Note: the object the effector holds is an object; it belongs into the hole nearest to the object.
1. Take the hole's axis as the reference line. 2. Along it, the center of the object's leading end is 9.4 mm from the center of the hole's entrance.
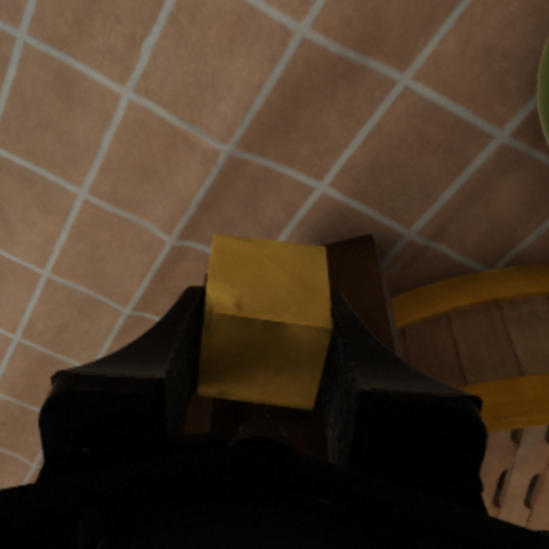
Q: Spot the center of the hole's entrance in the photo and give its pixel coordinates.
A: (266, 377)

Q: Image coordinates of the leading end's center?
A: (256, 359)

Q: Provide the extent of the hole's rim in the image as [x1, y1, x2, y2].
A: [209, 324, 325, 435]

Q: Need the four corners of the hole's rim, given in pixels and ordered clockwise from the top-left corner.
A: (218, 345), (319, 324), (325, 416), (209, 435)

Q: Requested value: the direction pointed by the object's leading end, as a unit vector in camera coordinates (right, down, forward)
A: [-0.07, 0.79, 0.61]

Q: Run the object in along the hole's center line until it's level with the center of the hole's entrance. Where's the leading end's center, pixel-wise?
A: (266, 378)

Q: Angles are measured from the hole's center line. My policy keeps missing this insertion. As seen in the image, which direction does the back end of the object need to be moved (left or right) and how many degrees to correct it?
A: Left, 24 degrees

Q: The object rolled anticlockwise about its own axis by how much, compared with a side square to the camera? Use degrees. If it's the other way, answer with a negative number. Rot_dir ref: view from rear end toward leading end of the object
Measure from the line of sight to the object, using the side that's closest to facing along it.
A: 6

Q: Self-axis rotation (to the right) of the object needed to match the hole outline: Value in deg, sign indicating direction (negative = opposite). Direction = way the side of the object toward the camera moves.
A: 0

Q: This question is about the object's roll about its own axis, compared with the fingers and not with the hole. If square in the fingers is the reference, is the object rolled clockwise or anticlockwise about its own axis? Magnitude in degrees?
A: 0 degrees

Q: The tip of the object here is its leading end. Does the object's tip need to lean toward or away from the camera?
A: It needs to lean toward the camera.

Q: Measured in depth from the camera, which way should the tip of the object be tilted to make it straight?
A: Toward the camera

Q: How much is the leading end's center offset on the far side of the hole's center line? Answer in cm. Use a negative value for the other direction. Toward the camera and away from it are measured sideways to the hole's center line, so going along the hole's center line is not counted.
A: 0.0

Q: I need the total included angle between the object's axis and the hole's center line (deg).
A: 26 degrees
